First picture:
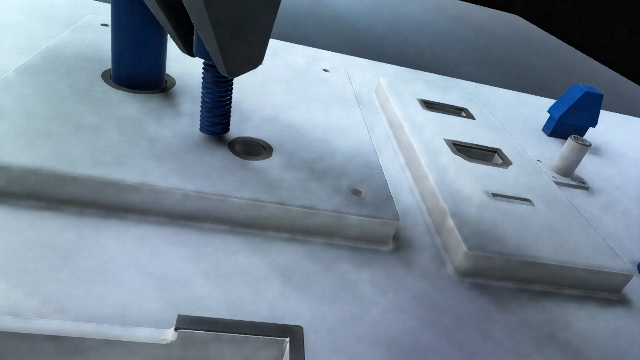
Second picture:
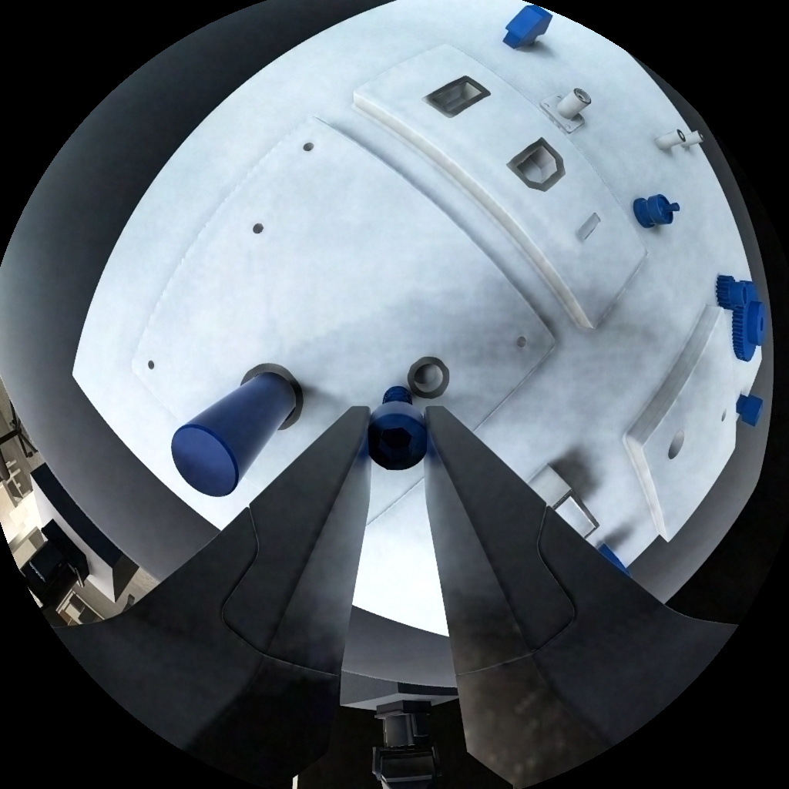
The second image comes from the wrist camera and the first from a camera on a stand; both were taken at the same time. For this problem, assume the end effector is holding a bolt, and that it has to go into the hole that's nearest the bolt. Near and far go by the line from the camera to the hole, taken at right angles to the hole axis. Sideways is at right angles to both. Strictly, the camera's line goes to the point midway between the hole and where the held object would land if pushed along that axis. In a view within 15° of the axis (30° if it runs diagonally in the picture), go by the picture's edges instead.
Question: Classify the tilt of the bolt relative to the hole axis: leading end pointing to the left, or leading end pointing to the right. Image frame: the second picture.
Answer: Right
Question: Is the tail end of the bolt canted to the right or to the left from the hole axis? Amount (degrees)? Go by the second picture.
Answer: Left, 4.0°
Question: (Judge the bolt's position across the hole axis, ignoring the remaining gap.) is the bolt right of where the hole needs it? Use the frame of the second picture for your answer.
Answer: no
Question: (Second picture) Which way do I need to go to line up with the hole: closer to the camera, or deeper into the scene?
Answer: Closer to the camera.
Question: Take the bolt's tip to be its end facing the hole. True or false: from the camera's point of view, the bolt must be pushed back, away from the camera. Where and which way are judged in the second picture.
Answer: False
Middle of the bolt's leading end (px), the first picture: (214, 129)
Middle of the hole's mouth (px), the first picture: (250, 148)
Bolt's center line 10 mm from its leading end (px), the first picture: (216, 95)
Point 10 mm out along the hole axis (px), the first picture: (256, 116)
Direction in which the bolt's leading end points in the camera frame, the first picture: [-0.18, 0.85, 0.49]
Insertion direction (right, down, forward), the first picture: [-0.23, 0.81, 0.53]
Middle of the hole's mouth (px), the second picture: (428, 378)
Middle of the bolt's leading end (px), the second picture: (397, 399)
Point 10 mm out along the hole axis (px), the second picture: (435, 387)
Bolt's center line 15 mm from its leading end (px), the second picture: (397, 418)
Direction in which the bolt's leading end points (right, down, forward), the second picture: [0.01, -0.30, 0.95]
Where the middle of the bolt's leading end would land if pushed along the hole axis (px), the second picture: (397, 396)
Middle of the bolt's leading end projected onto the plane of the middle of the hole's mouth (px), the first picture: (213, 136)
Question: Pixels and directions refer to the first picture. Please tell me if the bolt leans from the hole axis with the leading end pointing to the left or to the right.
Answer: Right
